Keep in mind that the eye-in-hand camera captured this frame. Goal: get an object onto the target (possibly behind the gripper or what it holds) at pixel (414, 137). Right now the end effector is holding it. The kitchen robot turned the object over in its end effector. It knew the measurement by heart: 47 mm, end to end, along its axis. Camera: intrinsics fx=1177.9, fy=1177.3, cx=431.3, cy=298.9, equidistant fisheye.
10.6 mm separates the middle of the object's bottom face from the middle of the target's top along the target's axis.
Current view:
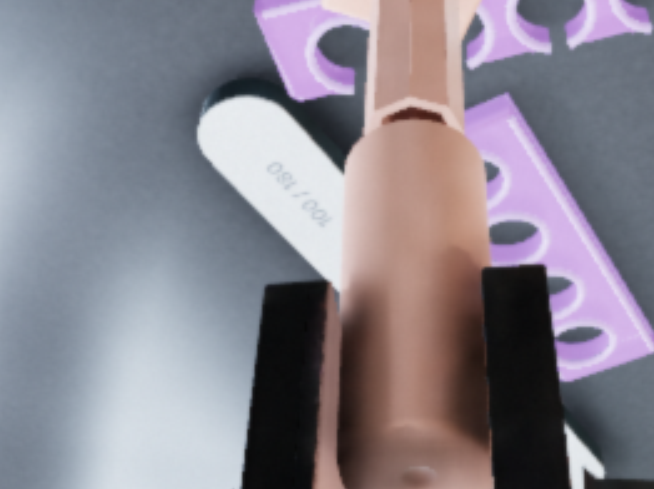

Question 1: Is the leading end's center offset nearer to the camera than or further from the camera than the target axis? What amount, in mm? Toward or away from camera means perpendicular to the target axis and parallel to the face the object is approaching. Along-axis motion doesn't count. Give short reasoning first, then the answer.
Leading end at [414, 175], target at [414, 137]
Gap along the axis ≈ 10.6 mm
Pushed straight on, it lands at [414, 123]
Its miss has a component of 13.6 px nearer to the camera
Scale that way ≈ 5.76 px/mm
Offset = 13.6 / 5.76 = 2.4 mm
Answer: 2.4 mm nearer

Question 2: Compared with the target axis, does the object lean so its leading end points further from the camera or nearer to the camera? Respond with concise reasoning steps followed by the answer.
Leading end at [414, 175]
30 mm back along its center line: [417, 350]
If it were straight, that would be at [414, 355]
The difference has a component of 4.8 px nearer to the camera
At about 5.92 px/mm, that's 4.8 / 5.92 = 0.8 mm
Its rear end leans asin(0.8 / 30) = 2° that way, so its leading end points further from the camera
Answer: Further

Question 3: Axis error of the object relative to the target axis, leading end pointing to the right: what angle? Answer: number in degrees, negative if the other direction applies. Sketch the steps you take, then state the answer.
Leading end at [414, 175]
30 mm back along its center line: [417, 350]
If it were straight, that would be at [414, 355]
The difference has a component of 2.7 px to the right
At about 9.14 px/mm, that's 2.7 / 9.14 = 0.3 mm
Its rear end leans asin(0.3 / 30) = 1° that way, so its leading end points to the left
Answer: -1

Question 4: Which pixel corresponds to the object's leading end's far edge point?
[414, 228]

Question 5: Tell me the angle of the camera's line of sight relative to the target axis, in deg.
39

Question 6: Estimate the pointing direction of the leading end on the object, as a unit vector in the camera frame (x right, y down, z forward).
[-0.02, -0.71, 0.70]

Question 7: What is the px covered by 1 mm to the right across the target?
7.4

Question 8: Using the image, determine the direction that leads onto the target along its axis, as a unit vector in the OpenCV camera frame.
[-0.01, -0.73, 0.68]

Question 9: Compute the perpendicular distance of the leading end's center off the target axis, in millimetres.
2.4
